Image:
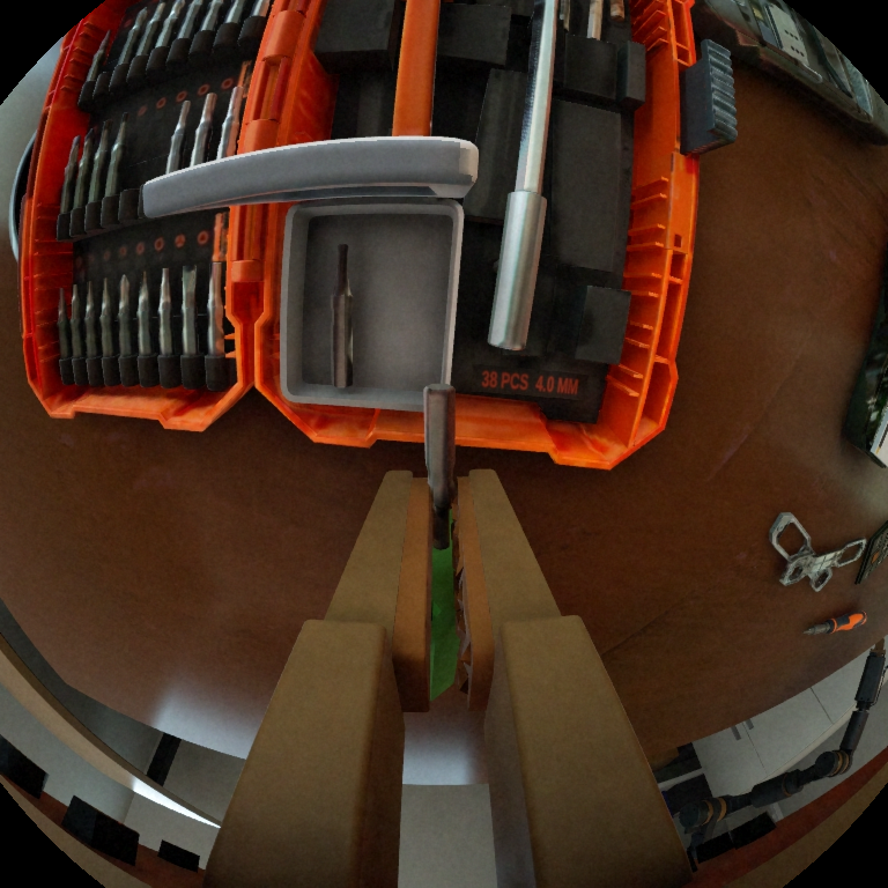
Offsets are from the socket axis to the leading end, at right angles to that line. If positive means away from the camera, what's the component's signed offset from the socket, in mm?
+3.8 mm

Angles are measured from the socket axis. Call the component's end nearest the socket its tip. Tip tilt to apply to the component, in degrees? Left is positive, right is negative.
+4°

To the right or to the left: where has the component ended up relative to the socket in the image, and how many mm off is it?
To the right, 2.2 mm

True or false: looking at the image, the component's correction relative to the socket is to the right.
False

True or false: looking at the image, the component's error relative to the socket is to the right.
True
